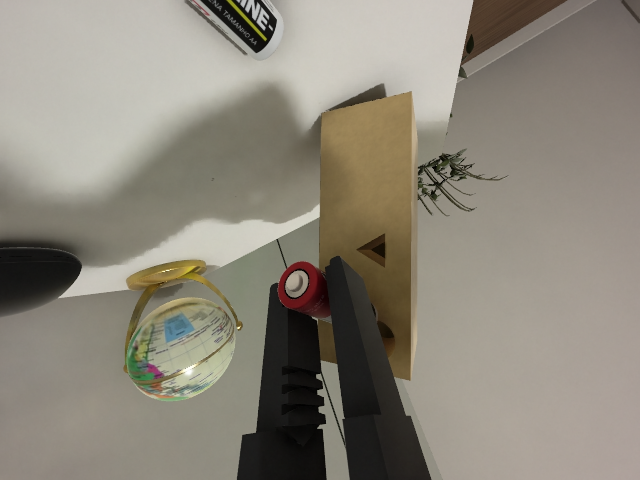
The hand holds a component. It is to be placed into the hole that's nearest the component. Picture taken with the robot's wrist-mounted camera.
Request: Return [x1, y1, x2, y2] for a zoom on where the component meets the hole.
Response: [240, 240, 440, 440]
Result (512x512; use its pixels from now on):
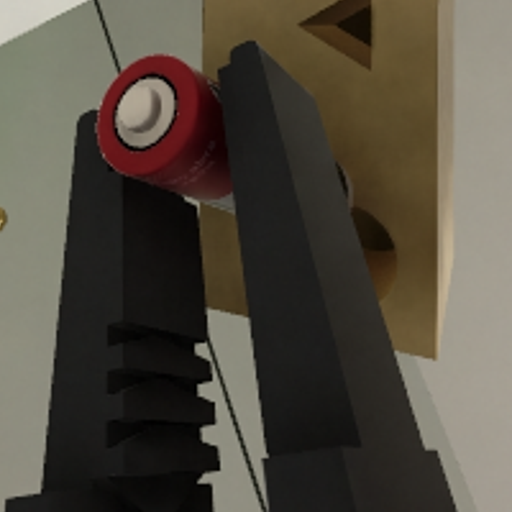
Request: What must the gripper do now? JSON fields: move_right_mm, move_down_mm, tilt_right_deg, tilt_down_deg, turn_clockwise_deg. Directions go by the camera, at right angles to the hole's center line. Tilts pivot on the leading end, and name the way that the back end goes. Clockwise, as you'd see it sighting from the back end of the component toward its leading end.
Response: {"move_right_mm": 3.6, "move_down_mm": 11.1, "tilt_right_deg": 9, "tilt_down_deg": 23, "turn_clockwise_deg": 0}
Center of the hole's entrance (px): [343, 255]
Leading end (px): [314, 196]
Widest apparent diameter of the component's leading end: 86 px
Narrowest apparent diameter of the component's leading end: 78 px
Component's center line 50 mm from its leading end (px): [137, 108]
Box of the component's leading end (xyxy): [277, 155, 355, 240]
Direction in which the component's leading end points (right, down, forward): [0.52, 0.43, 0.74]
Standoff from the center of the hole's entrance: 5 mm
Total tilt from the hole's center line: 25 degrees
